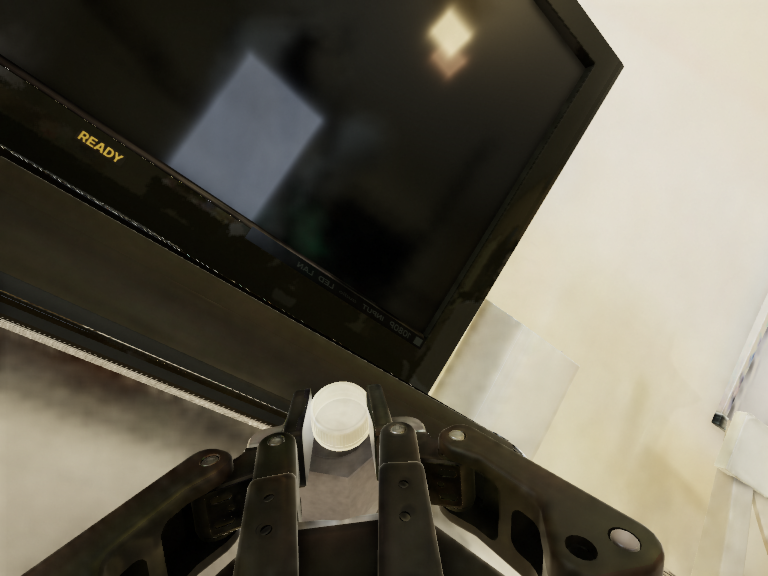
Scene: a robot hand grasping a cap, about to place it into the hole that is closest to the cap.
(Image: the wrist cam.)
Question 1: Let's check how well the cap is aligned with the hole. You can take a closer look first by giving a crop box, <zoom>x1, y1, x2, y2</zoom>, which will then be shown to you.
<zoom>290, 340, 450, 500</zoom>
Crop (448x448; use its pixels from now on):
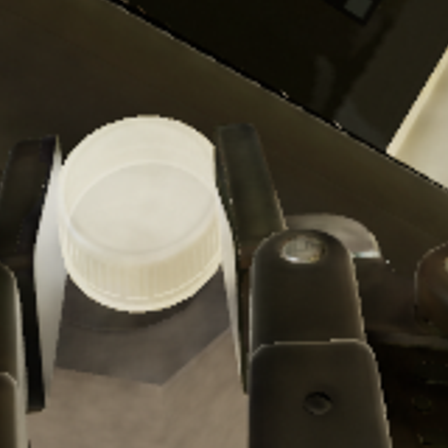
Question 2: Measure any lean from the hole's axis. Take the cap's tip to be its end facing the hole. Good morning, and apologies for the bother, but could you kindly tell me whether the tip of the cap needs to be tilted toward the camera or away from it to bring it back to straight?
Toward
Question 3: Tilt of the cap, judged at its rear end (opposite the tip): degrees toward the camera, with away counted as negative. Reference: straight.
18°
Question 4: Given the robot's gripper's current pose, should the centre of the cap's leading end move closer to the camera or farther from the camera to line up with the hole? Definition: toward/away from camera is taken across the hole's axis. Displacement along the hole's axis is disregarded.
farther
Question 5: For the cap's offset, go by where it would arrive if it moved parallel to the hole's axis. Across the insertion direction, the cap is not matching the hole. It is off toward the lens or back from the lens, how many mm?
Toward the lens, 2.5 mm.
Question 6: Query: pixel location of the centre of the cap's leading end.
[145, 230]
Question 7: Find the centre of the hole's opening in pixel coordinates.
[126, 262]
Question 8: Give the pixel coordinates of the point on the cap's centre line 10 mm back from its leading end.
[142, 194]
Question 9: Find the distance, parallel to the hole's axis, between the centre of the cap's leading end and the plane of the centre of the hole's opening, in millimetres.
8.1 mm
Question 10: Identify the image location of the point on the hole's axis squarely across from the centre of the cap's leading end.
[124, 222]
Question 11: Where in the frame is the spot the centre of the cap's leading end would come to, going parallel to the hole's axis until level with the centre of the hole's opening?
[147, 270]
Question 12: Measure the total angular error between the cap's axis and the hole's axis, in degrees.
18
